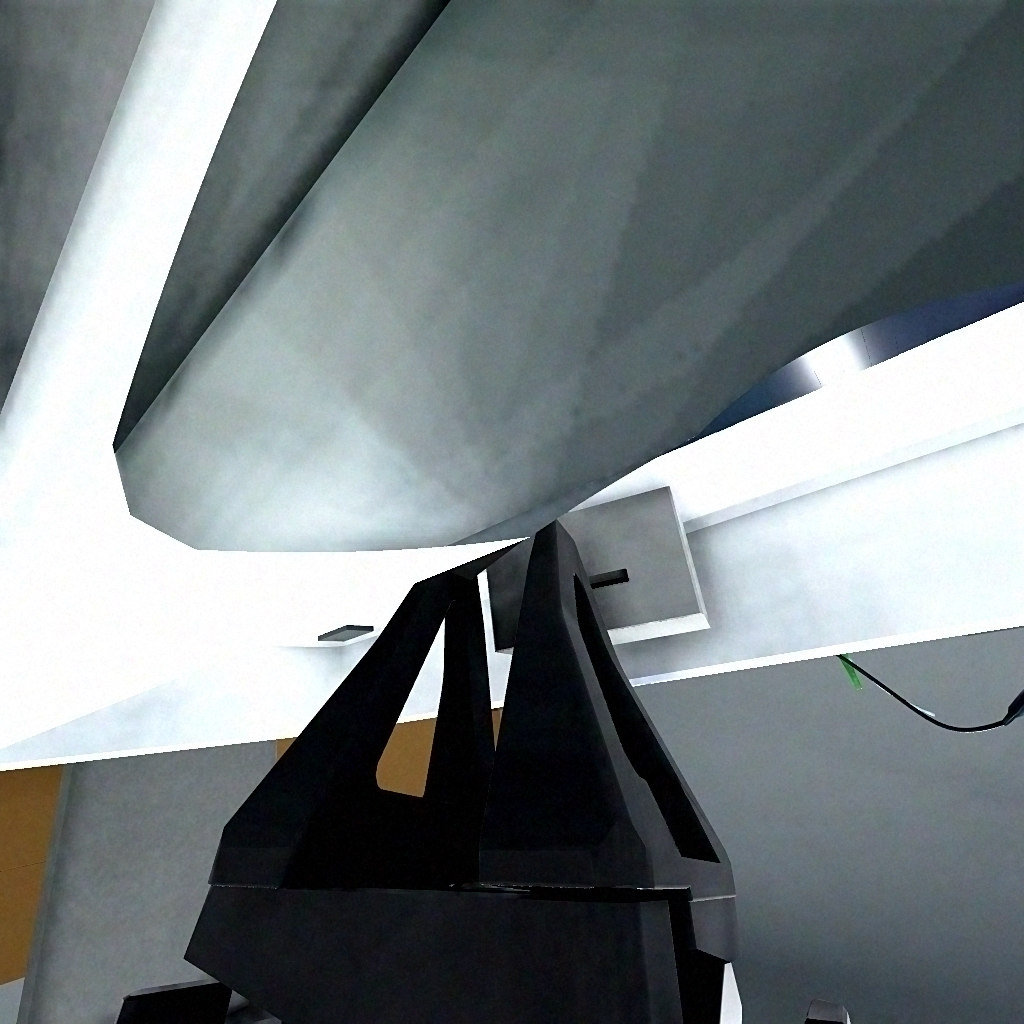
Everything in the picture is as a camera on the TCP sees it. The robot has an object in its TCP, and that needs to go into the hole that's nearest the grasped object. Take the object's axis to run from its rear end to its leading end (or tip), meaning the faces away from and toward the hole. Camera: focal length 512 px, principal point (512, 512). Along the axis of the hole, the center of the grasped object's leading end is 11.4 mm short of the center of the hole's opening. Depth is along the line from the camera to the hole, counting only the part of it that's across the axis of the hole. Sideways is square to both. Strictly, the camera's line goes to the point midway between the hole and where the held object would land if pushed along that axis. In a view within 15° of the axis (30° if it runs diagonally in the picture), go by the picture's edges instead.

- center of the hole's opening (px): (575, 586)
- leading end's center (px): (508, 546)
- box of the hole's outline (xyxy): [525, 568, 629, 603]
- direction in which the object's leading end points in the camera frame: [0.45, 0.32, 0.84]
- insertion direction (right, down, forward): [0.39, 0.30, 0.87]
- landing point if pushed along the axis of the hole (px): (524, 556)
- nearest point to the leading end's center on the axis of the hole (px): (562, 578)

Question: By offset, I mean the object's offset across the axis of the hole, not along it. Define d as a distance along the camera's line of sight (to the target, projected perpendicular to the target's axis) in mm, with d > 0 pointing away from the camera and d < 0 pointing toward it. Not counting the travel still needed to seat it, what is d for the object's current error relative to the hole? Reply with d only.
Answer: 18

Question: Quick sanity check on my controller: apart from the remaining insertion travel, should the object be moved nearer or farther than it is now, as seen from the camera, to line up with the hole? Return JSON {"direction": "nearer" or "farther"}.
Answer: {"direction": "nearer"}

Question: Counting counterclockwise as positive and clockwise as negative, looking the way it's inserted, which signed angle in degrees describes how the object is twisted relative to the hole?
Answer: 22.9°

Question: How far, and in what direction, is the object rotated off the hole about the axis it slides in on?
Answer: 22.9 degrees counterclockwise

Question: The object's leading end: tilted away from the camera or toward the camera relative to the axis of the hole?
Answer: toward

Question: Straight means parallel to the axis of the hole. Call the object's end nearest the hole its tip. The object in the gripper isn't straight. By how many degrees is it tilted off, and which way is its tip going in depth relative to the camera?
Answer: 3.7°, tip toward the camera
